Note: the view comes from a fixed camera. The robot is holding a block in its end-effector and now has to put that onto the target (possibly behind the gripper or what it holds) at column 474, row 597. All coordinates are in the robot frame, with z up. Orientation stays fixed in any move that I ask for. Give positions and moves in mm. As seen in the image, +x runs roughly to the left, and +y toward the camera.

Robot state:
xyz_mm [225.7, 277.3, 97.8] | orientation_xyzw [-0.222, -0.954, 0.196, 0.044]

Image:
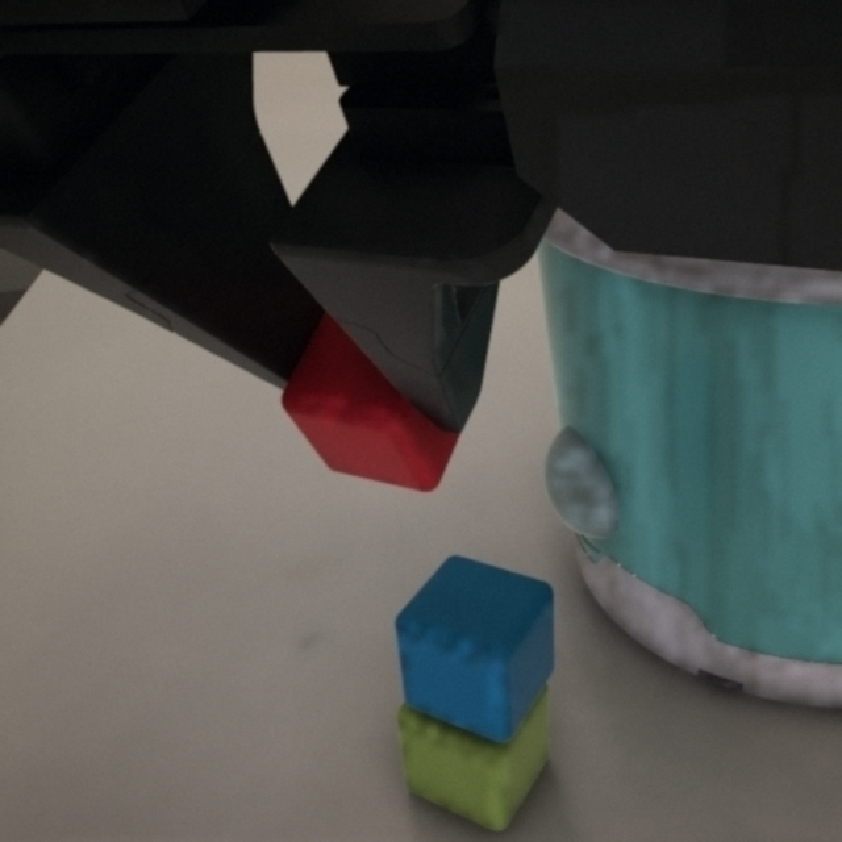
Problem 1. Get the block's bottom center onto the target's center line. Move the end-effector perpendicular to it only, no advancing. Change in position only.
[-11.3, 7.6, 0.0]
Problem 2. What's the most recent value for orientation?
[-0.222, -0.954, 0.196, 0.044]
